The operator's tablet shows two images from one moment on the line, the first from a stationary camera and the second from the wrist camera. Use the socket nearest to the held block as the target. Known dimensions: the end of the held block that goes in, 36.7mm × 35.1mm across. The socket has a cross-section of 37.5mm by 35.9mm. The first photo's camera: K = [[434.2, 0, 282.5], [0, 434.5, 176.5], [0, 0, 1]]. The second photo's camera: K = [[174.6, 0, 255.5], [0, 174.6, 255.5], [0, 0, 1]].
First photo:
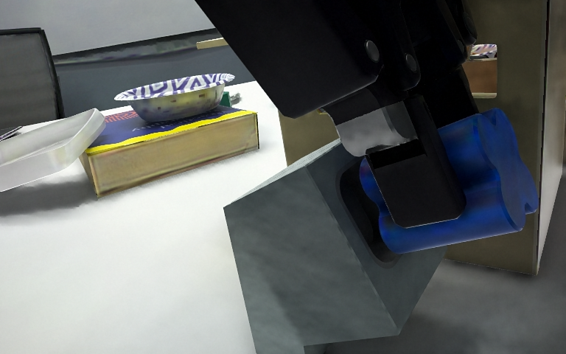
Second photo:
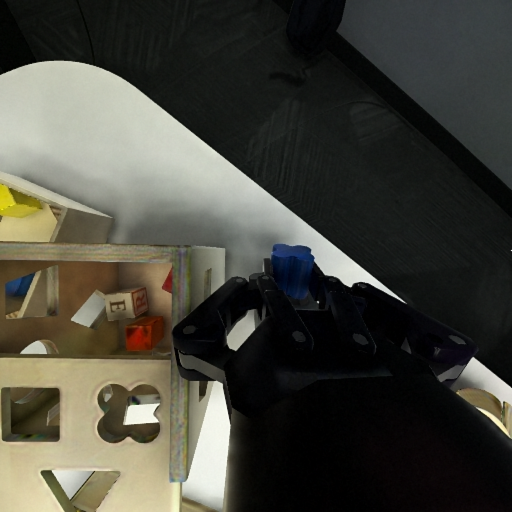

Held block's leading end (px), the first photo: (394, 198)
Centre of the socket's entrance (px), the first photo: (380, 204)
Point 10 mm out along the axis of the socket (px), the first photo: (403, 196)
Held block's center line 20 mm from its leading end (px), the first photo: (447, 182)
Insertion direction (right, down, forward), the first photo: [-0.66, 0.34, 0.67]
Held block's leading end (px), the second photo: (287, 287)
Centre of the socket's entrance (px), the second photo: (286, 292)
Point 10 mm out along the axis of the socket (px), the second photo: (287, 284)
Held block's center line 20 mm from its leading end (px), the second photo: (289, 270)
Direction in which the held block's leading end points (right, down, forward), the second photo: [-0.04, 0.91, 0.40]
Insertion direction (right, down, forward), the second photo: [-0.04, 0.89, 0.46]
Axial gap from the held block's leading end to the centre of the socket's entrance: 7 mm
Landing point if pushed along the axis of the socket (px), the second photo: (286, 293)
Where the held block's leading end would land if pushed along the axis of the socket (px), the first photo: (379, 203)
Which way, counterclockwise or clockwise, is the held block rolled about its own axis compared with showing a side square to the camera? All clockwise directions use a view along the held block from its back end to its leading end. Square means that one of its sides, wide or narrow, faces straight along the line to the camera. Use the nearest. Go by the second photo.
Counterclockwise
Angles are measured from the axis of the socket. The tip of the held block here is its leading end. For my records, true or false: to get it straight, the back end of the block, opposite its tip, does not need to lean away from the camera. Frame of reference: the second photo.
True
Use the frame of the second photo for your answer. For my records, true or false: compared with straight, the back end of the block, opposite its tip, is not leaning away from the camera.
False
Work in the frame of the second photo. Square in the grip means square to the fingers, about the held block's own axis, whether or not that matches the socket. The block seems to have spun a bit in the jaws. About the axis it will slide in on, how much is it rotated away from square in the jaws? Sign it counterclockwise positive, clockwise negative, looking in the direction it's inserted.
-7°
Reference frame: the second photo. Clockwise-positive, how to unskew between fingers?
-7°
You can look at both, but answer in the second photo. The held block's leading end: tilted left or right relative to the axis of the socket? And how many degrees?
1 degree right
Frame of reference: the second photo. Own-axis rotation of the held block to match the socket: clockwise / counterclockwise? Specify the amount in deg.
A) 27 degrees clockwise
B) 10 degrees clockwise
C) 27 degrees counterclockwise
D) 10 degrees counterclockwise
D
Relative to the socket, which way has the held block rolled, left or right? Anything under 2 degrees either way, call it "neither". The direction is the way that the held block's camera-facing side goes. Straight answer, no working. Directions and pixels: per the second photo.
Left
